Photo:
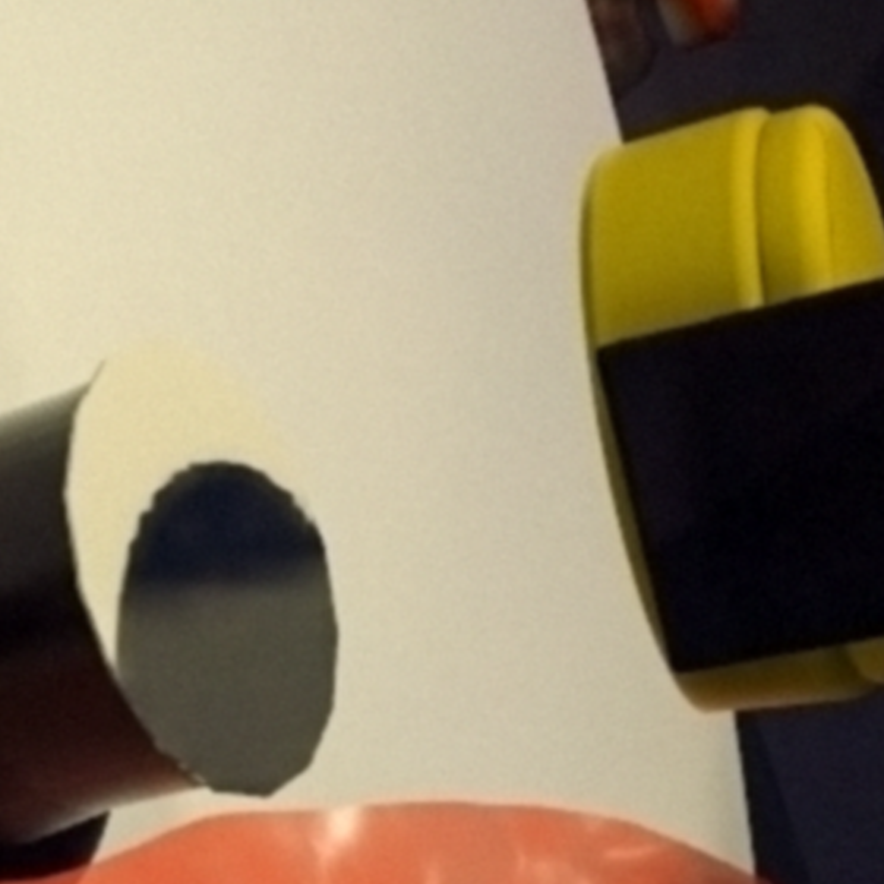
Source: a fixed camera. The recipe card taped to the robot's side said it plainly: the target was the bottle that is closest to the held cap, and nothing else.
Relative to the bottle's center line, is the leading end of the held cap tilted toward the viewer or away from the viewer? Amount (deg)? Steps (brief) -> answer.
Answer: If it were straight, the held cap would be seen about 67° from end-on
It's seen about 79° from end-on
Its rear end leans 79 - 67 = 12° away from the viewer, so its leading end points toward the viewer
=> 12° toward

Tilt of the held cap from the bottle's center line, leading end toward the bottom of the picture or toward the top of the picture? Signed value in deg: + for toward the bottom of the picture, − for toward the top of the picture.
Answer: -5
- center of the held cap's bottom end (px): (659, 431)
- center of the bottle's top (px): (210, 565)
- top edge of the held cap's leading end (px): (605, 149)
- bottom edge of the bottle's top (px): (276, 793)
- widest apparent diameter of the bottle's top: 473 px
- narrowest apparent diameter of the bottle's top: 243 px
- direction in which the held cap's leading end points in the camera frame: [-0.88, 0.16, 0.45]
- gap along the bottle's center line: 37.1 mm
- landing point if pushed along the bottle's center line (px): (211, 561)
